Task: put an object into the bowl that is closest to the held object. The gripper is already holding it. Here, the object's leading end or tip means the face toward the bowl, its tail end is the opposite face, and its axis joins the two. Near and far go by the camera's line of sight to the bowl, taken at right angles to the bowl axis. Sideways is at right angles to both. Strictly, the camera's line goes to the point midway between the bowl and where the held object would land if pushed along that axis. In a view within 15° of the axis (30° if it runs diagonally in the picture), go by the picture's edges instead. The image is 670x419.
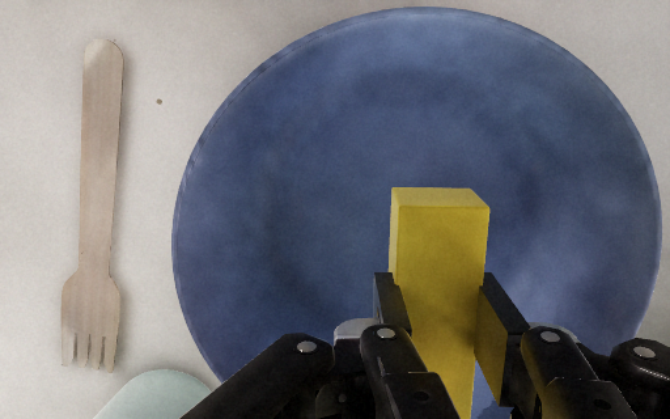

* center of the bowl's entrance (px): [413, 265]
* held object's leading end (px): [424, 300]
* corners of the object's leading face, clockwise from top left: [391, 186], [471, 187], [453, 402], [382, 400]
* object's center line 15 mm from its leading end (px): [431, 320]
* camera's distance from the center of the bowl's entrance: 18.8 cm
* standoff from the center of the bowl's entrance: 5 mm
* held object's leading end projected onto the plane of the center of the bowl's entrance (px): [422, 294]
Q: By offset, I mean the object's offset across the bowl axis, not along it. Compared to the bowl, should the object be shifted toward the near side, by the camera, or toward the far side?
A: Toward the near side, 12 mm.
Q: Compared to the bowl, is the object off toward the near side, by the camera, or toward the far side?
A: Toward the far side, 12 mm.
